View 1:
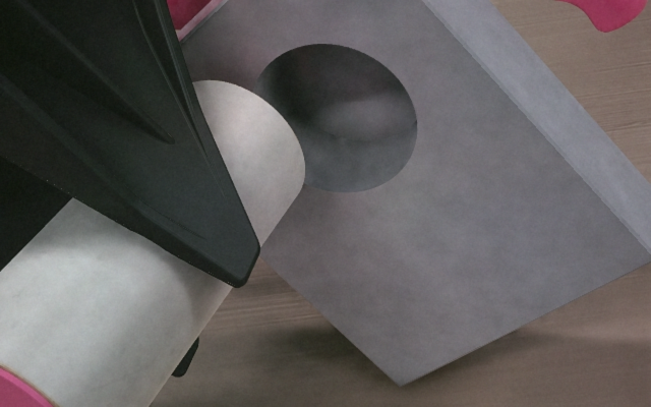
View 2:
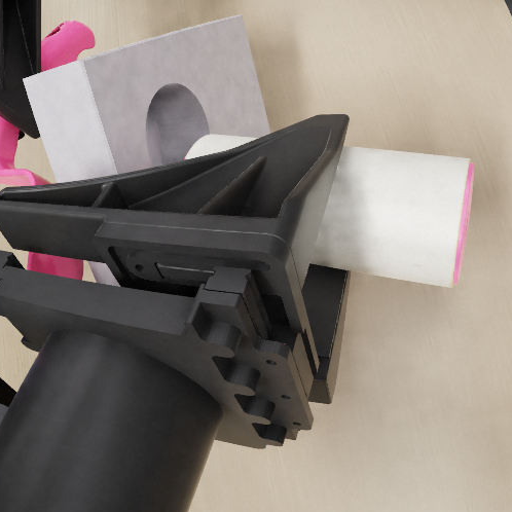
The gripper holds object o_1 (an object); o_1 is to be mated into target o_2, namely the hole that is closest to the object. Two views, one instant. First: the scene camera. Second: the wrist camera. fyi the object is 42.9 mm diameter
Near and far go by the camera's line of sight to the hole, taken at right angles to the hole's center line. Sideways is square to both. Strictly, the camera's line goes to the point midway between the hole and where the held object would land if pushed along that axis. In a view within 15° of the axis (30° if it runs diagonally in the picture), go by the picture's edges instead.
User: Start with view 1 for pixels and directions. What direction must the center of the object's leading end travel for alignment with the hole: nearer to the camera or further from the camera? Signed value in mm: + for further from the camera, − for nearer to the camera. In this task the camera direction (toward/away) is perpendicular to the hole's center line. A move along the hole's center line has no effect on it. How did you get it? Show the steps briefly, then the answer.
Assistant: View 1: leading end at (235, 145), hole at (332, 121)
View 2: leading end at (205, 187), hole at (181, 137)
Let g be the gap along the axis, d the offset away from view 1's camera, and s the offset to the right in view 1
s ≈ -20.4 mm
In view 1 it looks 17.1 mm out along the axis: 0.56 g + 0.83 d + 0.06 s = 17.1
In view 2 it looks 7.0 mm out along the axis: 0.82 g + 0.33 d + 0.47 s = 7.0
Solving: g = 15.6 mm, d = 11.6 mm
Answer: -11.6

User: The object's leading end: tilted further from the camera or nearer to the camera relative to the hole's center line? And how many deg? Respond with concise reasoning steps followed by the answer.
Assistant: Leading end at (235, 145)
50 mm back along its center line: (137, 264)
If it were straight, that would be at (167, 259)
The difference has a component of 20.7 px further from the camera
At about 3.0 px/mm, that's 20.7 / 3.0 = 6.9 mm
Its rear end leans asin(6.9 / 50) = 8° that way, so its leading end points nearer to the camera
Answer: nearer, 8 degrees

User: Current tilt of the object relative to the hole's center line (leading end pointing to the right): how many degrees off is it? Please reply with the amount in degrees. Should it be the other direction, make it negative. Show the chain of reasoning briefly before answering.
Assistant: Leading end at (235, 145)
50 mm back along its center line: (137, 264)
If it were straight, that would be at (167, 259)
The difference has a component of 25.4 px to the left
At about 4.32 px/mm, that's 25.4 / 4.32 = 5.9 mm
Its rear end leans asin(5.9 / 50) = 7° that way, so its leading end points to the right
Answer: 7

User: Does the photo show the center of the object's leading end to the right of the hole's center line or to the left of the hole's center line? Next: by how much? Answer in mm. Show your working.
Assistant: Leading end at (235, 145), hole at (332, 121)
Gap along the axis ≈ 15.8 mm
Pushed straight in, it lands at (253, 116)
Its miss has a component of 72.3 px to the left
Scale that way ≈ 3.55 px/mm
Offset = 72.3 / 3.55 = 20.4 mm
Answer: left, 20.4 mm
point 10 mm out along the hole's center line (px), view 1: (323, 140)
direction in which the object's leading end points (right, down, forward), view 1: [0.40, -0.60, 0.69]
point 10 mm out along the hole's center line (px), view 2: (200, 135)
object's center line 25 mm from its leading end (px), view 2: (261, 195)
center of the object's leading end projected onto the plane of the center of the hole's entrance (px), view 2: (173, 189)
